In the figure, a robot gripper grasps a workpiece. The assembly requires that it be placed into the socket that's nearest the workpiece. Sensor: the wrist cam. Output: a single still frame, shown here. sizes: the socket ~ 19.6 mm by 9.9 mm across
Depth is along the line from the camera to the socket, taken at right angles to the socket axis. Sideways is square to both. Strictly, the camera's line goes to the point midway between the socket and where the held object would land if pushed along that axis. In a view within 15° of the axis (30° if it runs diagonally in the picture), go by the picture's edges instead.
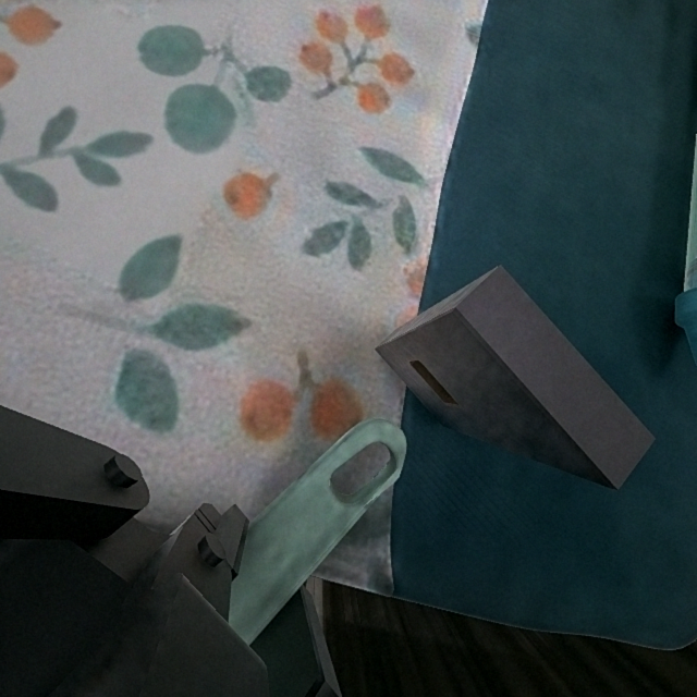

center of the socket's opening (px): [432, 382]
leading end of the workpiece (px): [397, 426]
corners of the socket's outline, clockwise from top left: [408, 361], [419, 359], [459, 404], [444, 402]
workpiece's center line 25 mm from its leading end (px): [338, 486]
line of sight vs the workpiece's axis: 85 degrees
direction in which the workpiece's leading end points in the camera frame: [0.73, -0.66, 0.15]
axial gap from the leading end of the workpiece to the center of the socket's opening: 19.7 mm
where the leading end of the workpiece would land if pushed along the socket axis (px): [440, 383]
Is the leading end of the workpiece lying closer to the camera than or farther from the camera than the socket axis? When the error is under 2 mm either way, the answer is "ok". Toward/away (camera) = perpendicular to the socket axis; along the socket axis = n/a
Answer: closer
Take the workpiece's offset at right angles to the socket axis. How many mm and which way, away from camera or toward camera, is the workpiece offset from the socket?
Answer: 4.5 mm toward the camera.
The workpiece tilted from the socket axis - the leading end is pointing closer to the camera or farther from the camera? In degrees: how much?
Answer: 2 degrees closer
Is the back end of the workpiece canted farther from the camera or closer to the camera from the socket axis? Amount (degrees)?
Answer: 2 degrees farther
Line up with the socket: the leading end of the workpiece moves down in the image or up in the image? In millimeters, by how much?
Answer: 2.0 mm up
